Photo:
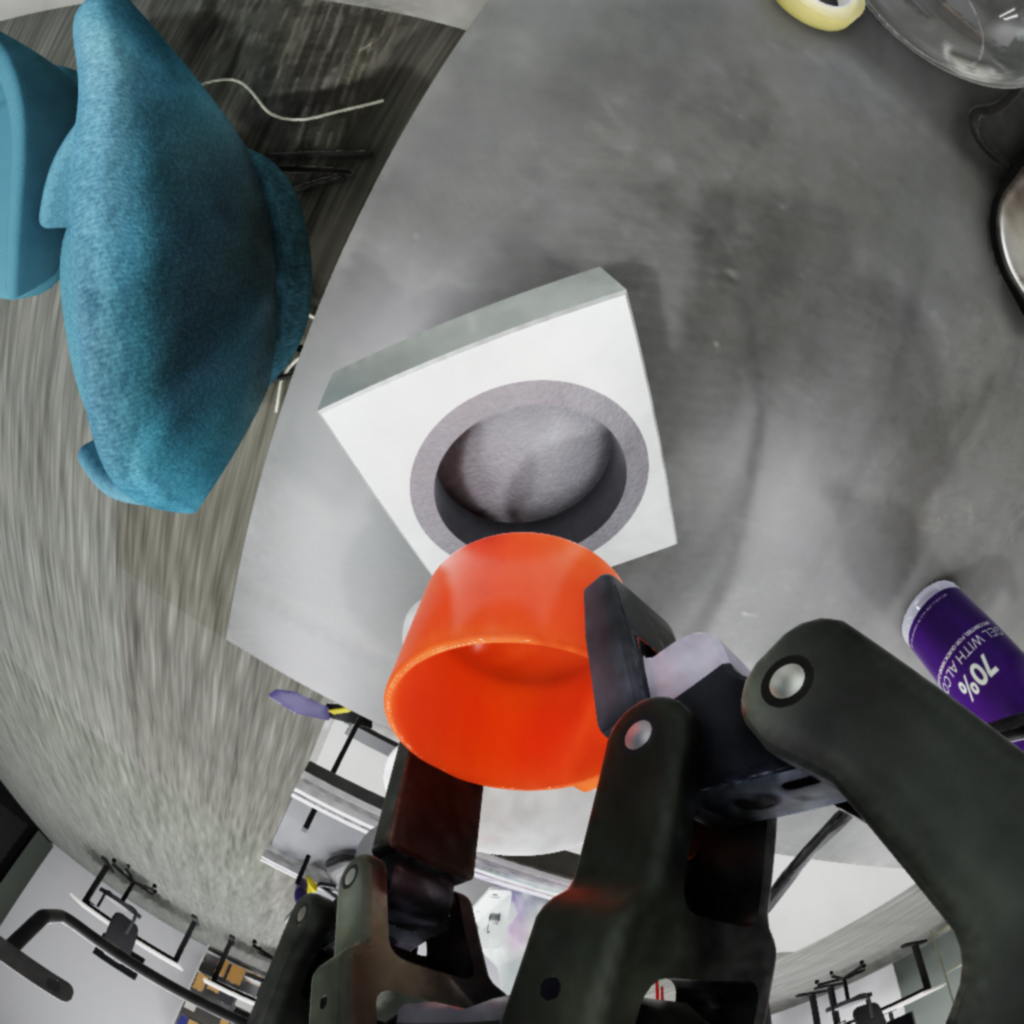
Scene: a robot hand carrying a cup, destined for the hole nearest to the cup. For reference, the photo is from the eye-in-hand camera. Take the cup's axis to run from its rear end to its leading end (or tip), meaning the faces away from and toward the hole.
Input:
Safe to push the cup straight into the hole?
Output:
No. Swing the cup's rear end 9° right and 12° to the far side, pivoting on its leading end. Shift the cup 8 mm right and 8 mm to the near side. Then slide it straight in.
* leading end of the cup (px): (527, 612)
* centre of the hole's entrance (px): (532, 490)
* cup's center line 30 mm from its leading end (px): (518, 709)
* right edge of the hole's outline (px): (626, 471)
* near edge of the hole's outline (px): (517, 406)
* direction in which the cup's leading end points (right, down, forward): [0.08, -0.51, 0.86]
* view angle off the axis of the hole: 40°
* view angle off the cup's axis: 42°
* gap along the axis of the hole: 36 mm
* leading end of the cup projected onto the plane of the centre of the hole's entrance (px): (510, 516)
